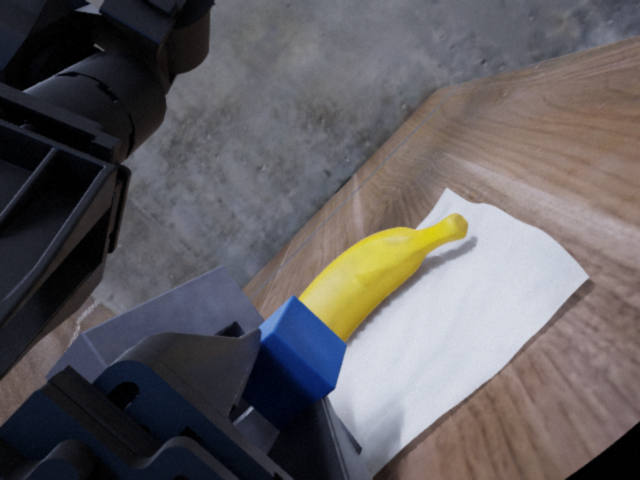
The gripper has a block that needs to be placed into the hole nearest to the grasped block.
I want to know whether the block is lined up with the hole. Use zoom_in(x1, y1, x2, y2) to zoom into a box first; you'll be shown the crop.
zoom_in(110, 200, 380, 470)
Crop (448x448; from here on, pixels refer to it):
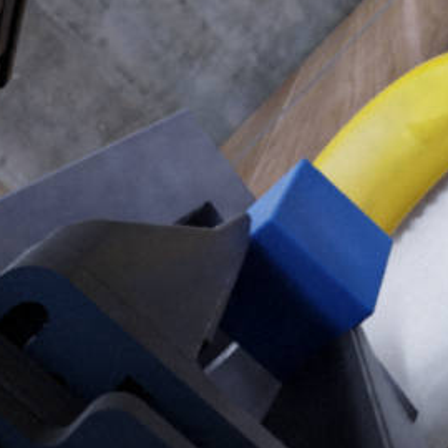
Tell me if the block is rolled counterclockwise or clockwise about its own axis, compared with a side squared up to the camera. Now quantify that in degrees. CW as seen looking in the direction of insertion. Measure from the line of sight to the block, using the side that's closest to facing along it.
Counterclockwise, 14°
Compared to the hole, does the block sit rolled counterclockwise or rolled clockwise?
Counterclockwise
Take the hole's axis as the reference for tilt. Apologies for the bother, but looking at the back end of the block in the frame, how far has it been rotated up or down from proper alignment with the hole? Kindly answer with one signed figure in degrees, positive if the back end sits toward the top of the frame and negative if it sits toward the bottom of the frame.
+3°
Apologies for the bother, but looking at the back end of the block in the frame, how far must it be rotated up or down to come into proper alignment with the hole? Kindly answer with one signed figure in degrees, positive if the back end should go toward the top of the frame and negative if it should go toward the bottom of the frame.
-3°
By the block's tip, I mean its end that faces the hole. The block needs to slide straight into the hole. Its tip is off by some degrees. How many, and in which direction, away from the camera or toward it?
11 degrees, toward the camera.
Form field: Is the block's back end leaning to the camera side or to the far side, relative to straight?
The back end leans 11° to the far side.
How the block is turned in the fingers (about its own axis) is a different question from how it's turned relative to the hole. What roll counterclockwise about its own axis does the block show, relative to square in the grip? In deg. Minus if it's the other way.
0
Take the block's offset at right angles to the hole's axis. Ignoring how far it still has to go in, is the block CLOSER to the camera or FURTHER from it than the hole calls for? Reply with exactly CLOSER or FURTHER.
FURTHER
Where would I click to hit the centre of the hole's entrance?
(207, 281)
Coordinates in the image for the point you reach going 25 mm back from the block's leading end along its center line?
(335, 231)
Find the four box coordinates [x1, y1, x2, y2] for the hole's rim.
[119, 200, 286, 375]
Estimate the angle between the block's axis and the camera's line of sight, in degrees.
54°
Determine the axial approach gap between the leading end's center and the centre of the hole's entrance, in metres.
0.005 m
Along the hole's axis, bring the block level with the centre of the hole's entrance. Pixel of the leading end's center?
(238, 314)
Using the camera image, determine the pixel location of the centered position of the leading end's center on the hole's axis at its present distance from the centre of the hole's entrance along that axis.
(222, 269)
